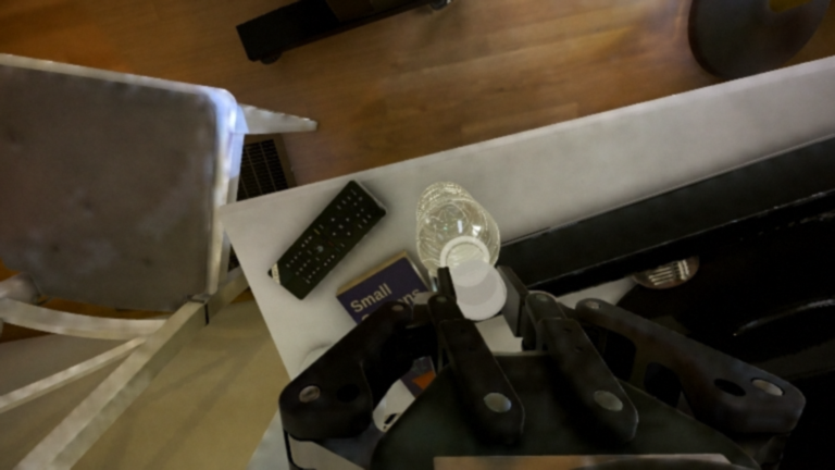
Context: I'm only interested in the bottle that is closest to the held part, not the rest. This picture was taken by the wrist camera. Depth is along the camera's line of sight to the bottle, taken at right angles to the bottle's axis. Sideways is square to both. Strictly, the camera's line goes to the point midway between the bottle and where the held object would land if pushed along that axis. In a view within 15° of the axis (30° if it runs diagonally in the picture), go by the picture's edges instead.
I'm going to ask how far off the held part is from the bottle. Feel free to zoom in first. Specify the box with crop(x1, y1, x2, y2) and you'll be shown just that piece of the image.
crop(400, 220, 510, 330)
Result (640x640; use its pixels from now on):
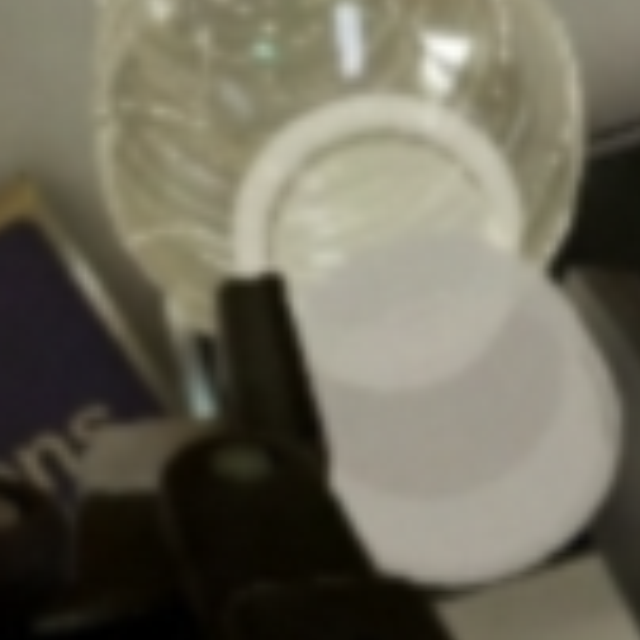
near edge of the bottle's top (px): [357, 183]
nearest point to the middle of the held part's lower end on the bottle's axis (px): [426, 356]
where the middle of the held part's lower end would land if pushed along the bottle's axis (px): [401, 305]
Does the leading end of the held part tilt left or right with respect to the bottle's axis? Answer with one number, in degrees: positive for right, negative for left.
0
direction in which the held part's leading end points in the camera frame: [0.00, -0.28, 0.96]
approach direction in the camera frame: [0.00, -0.29, 0.96]
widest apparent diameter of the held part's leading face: 313 px
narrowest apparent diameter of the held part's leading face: 280 px
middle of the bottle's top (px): [397, 285]
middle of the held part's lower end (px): [430, 377]
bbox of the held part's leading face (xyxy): [276, 232, 585, 515]
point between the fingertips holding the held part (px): [415, 368]
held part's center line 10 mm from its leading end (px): [450, 427]
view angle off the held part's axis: 28°
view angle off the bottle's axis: 25°
